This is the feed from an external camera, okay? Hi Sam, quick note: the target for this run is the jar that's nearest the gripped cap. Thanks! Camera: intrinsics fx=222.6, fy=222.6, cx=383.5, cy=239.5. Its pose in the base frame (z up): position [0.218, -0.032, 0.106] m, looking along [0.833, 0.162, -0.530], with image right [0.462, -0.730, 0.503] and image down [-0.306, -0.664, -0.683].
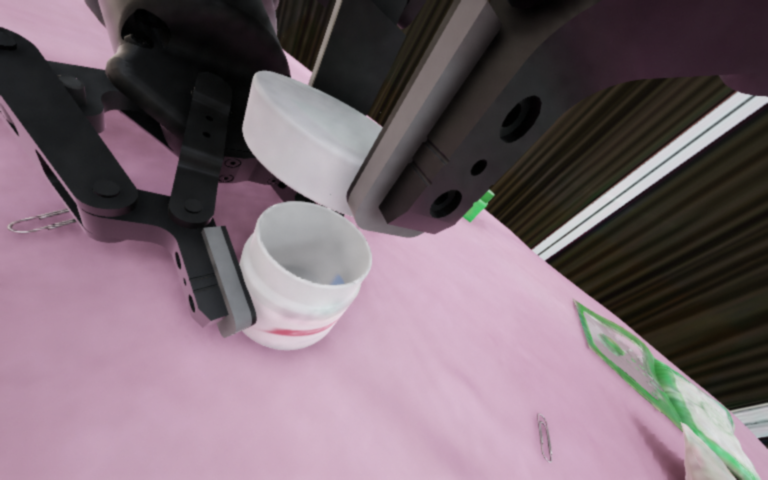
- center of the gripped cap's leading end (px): x=340, y=166
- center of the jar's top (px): x=322, y=238
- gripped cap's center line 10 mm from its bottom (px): x=353, y=138
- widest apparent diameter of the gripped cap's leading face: 186 px
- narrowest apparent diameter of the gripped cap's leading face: 69 px
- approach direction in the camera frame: [-0.50, 0.68, 0.53]
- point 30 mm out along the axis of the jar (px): x=354, y=174
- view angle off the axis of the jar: 50 degrees
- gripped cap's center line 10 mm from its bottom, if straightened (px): x=353, y=138
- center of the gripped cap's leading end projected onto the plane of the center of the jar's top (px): x=310, y=230
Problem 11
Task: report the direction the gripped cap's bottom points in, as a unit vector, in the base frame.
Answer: [-0.01, 0.00, -1.00]
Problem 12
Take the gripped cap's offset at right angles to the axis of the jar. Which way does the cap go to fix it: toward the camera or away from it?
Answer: Toward the camera, 1.2 mm.
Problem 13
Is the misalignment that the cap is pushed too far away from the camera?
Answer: Yes
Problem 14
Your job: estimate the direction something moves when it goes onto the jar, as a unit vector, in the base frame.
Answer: [0.00, 0.00, -1.00]
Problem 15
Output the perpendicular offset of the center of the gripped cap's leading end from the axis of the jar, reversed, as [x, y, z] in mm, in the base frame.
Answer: [1.5, -5.1, 0.0]
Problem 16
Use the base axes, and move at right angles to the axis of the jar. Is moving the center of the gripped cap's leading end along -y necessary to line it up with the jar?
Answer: yes
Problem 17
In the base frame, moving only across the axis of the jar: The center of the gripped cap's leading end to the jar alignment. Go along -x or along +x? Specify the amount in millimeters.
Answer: 1.5 mm +x
